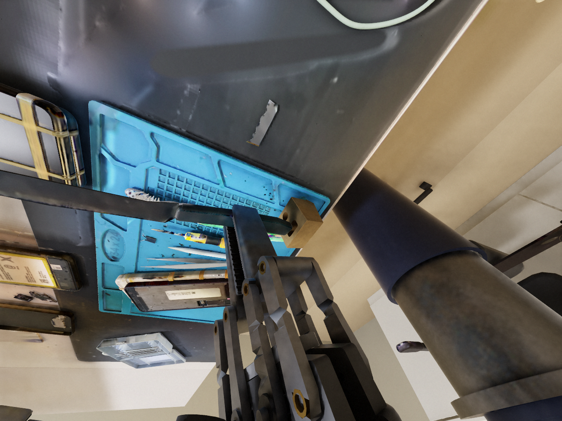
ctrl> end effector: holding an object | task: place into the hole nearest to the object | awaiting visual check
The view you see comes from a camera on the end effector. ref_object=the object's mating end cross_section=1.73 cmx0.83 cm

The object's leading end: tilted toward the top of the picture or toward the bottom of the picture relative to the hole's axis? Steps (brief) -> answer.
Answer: Leading end at (290, 228)
50 mm back along its center line: (244, 220)
If it were straight, that would be at (245, 223)
The difference has a component of 2.8 px toward the top of the picture
At about 1.14 px/mm, that's 2.8 / 1.14 = 2.5 mm
Its back end leans asin(2.5 / 50) = 3° that way, so its leading end points toward the bottom of the picture
Answer: down

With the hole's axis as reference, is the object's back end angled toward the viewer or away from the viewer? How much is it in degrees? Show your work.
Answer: If it were straight, the object would be seen about 52° from end-on
It's seen about 54° from end-on
Its back end leans 54 - 52 = 2° away from the viewer, so its leading end points toward the viewer
Answer: away, 2°
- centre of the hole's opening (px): (291, 228)
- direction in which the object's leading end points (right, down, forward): [0.83, 0.19, 0.53]
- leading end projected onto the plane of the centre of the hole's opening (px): (292, 228)
